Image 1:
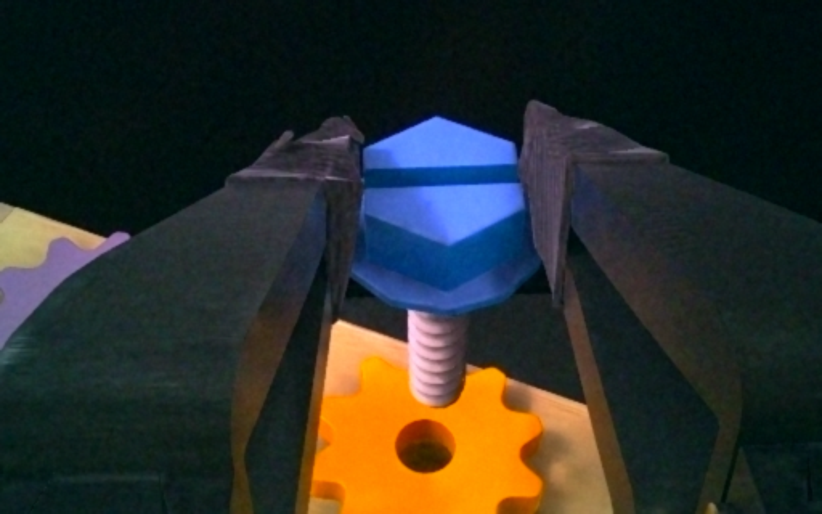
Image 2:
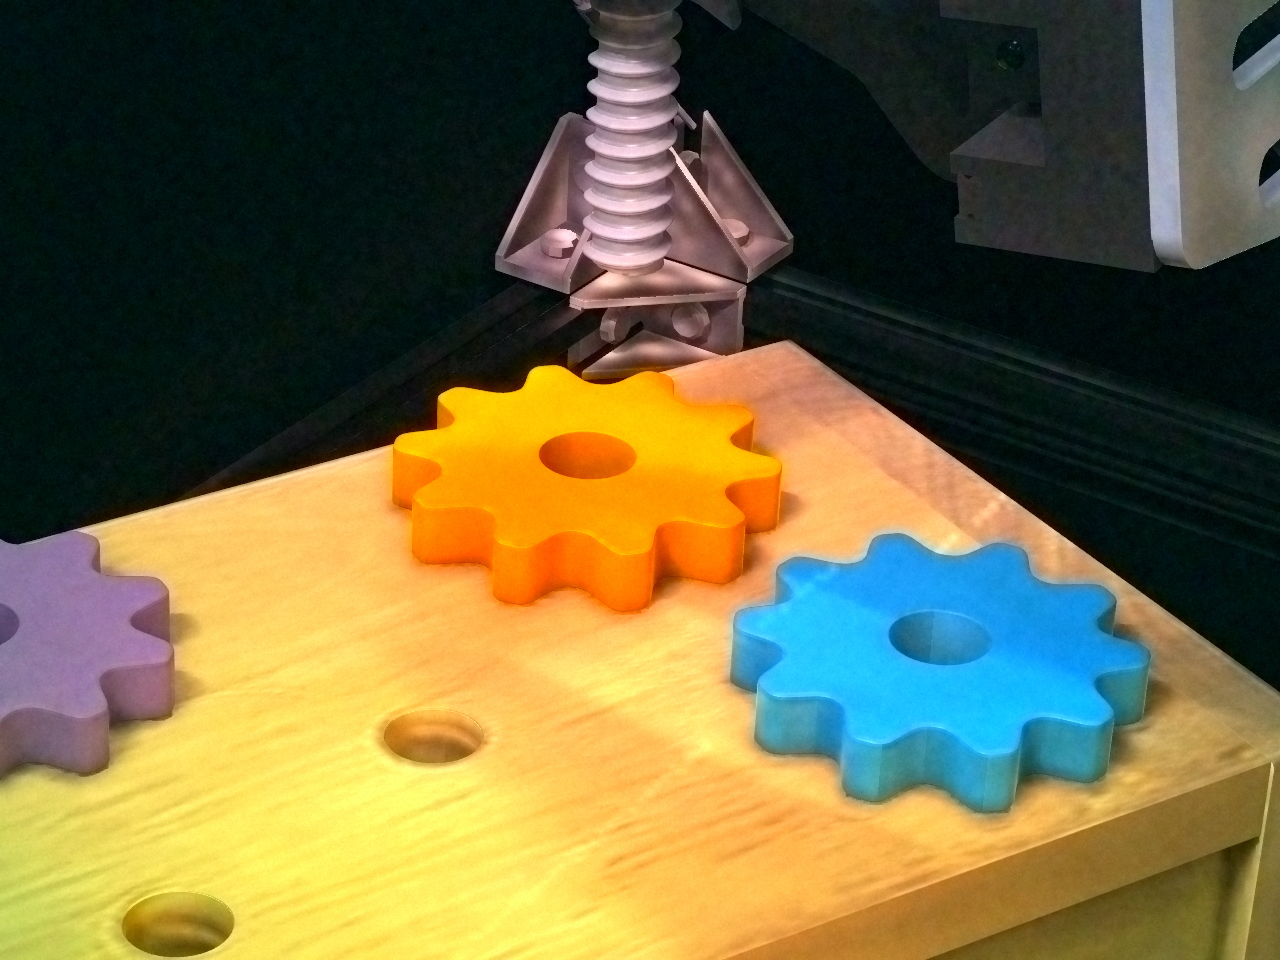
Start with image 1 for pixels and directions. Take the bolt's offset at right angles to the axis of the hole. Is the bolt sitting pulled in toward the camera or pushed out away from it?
Pulled in toward the camera, 3 mm.

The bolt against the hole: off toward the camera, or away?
toward the camera

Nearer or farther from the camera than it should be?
nearer

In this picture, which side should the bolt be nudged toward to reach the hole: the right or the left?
It should be nudged toward the left.
